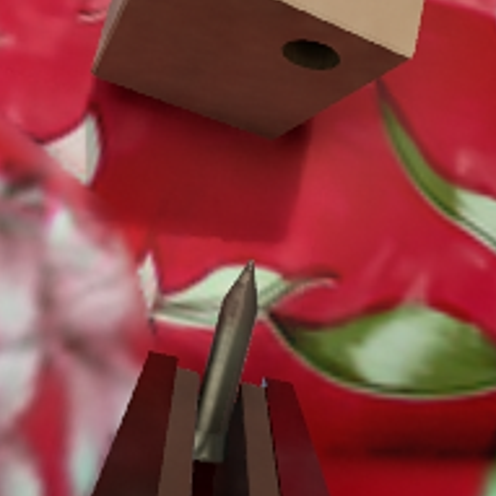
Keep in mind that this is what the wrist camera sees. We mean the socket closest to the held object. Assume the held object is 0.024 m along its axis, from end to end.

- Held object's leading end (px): (251, 260)
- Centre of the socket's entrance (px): (310, 55)
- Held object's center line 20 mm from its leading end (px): (211, 417)
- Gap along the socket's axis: 27.6 mm
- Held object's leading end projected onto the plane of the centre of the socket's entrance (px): (297, 54)
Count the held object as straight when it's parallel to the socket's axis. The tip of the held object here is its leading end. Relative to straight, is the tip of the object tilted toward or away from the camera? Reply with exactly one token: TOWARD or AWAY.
TOWARD
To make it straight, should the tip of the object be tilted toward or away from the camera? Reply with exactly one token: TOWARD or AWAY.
AWAY
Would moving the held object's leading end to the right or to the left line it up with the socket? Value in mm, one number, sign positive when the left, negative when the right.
-1.7
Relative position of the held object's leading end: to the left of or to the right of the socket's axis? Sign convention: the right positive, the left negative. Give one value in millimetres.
-1.7
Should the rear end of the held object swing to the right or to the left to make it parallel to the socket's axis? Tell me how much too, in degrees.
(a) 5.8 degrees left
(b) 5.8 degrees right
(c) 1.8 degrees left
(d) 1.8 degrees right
d
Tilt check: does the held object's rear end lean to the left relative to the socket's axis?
Yes
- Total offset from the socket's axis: 1.7 mm
